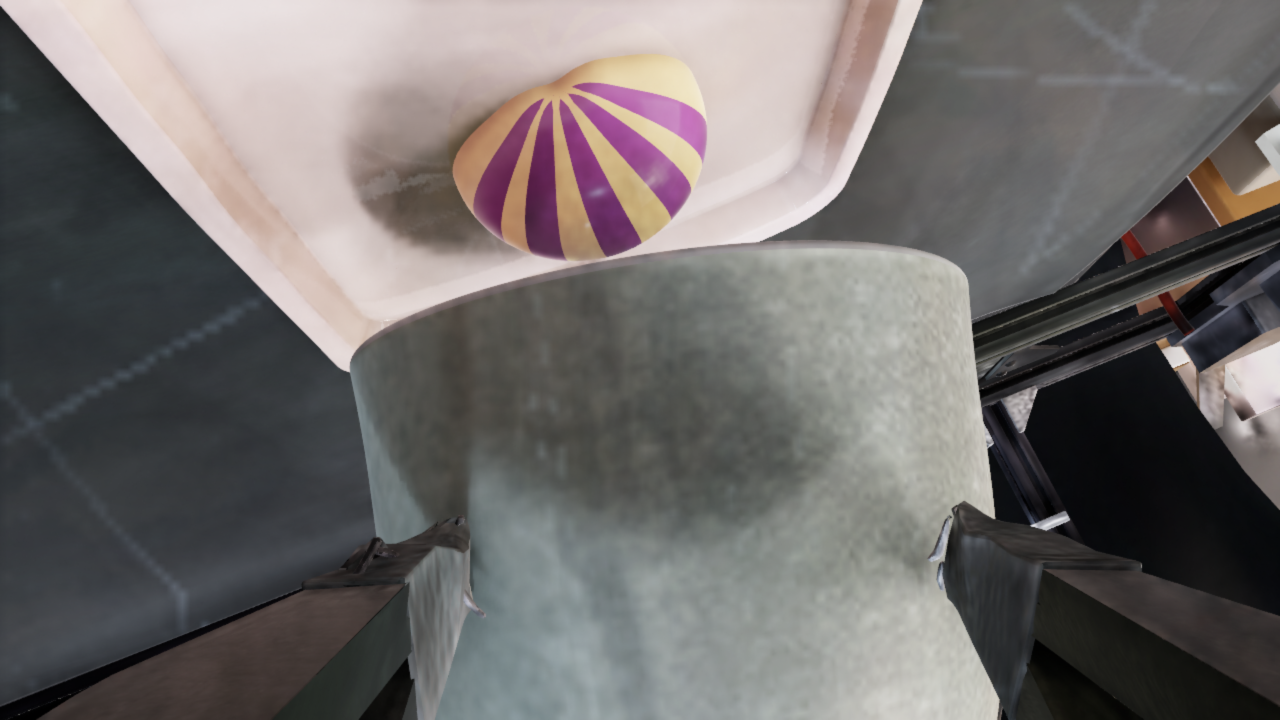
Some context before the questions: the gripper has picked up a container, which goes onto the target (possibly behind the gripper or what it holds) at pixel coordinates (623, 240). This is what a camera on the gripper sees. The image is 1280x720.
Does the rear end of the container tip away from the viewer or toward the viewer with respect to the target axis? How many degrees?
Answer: 6.5° away

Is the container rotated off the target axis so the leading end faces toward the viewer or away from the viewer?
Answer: toward

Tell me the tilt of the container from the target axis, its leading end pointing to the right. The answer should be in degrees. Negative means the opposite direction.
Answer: 15.3

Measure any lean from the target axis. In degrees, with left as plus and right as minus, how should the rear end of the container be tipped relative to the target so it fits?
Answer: -15.3°

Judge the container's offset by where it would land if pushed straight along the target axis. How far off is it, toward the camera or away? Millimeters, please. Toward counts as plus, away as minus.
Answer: -5 mm

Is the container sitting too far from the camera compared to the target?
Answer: Yes

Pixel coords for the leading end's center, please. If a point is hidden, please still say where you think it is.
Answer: (661, 333)

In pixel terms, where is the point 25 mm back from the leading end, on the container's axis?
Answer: (677, 452)

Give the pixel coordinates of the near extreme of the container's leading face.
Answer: (611, 251)

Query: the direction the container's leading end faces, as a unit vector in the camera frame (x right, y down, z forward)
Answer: [-0.13, -0.97, 0.19]

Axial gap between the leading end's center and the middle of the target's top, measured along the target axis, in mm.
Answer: 21 mm

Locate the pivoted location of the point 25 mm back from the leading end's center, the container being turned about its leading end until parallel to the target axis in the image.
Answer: (708, 441)

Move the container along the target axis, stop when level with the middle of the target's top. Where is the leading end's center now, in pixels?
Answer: (624, 249)

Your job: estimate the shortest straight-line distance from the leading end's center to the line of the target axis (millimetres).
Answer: 5
